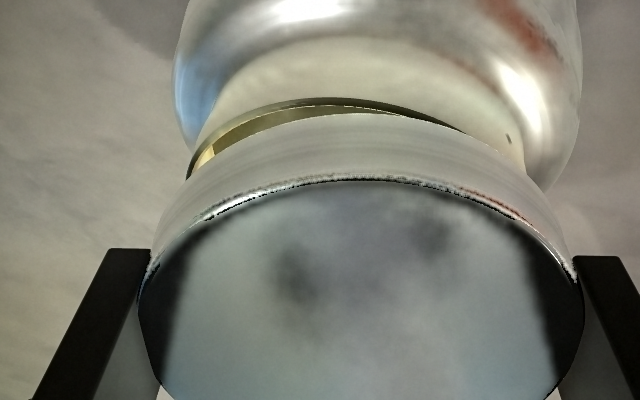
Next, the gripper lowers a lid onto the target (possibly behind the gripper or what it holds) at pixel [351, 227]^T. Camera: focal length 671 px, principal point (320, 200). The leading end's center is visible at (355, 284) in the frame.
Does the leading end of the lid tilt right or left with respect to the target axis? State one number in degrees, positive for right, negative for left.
-7

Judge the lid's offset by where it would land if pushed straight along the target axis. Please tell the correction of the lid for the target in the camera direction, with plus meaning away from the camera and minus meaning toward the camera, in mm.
+3 mm

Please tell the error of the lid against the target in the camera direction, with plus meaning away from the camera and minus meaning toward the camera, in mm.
-3 mm

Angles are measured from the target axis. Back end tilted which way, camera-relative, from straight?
Toward the camera.
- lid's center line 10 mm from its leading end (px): (356, 334)
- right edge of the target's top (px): (523, 254)
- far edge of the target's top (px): (339, 310)
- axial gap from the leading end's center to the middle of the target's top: 13 mm
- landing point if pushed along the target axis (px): (365, 220)
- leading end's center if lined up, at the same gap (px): (340, 290)
